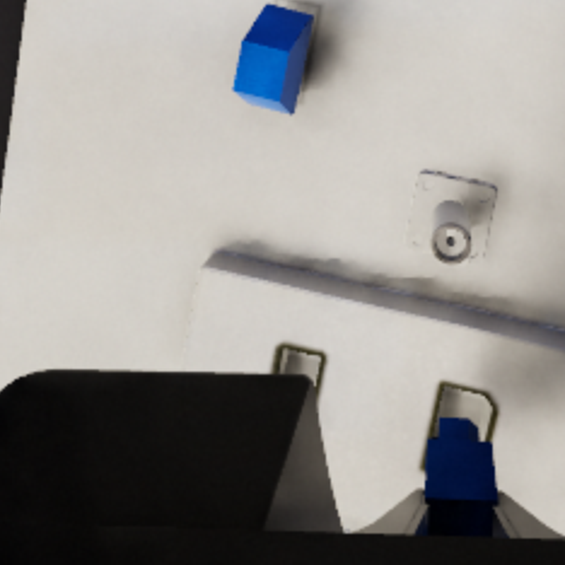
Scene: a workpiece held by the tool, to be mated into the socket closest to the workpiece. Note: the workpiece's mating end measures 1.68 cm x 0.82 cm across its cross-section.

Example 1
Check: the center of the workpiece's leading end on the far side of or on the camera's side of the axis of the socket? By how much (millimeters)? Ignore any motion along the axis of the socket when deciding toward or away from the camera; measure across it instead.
4.7 mm to the camera's side

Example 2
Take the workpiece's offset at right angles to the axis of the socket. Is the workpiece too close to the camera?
Yes.

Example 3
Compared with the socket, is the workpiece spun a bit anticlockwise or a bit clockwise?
anticlockwise

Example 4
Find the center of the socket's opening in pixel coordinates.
(460, 433)

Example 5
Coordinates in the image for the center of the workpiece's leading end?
(458, 456)

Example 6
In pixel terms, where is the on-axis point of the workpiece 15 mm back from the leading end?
(459, 509)

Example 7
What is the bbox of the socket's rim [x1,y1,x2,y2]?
[427, 388, 492, 476]

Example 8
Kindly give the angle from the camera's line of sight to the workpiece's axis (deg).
35

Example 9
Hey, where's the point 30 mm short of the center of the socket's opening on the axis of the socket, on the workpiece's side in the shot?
(459, 534)

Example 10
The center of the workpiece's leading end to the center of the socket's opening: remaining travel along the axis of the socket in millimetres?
14.6 mm

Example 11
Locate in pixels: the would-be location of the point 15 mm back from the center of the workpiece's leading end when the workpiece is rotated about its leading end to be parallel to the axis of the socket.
(457, 509)

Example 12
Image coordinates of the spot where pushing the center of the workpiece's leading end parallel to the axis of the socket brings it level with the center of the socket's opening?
(459, 413)
